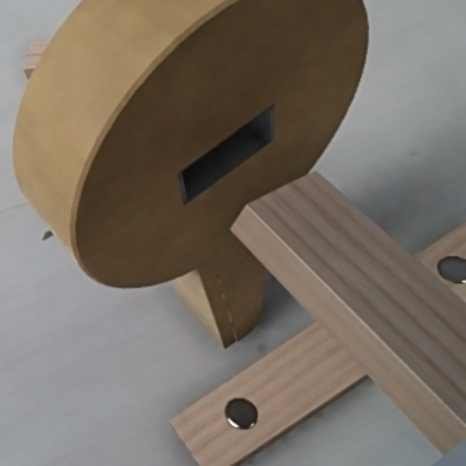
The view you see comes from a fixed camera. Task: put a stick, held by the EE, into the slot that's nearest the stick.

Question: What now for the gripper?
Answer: Swing the stick's back end 6° up in the image and 8° toward the camera, pivoting on its leading end. Turn it 23° counterclockwise, as seen from its back end. Shift the stick 1 mm up in the image and 2 mm toward the camera. Then guide it straight in.

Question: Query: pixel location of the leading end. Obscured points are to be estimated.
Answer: (272,199)

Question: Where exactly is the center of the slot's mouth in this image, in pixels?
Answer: (227,156)

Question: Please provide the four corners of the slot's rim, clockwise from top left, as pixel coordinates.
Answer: (181,172), (270,107), (270,141), (187,201)

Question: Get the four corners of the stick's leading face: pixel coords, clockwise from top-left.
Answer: (245,204), (315,169), (296,194), (228,229)

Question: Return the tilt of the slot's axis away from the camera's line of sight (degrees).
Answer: 62°

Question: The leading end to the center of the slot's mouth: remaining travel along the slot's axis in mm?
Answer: 11 mm

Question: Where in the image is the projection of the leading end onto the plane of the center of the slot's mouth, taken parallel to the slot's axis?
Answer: (227,163)

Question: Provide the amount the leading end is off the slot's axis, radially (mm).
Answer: 2 mm
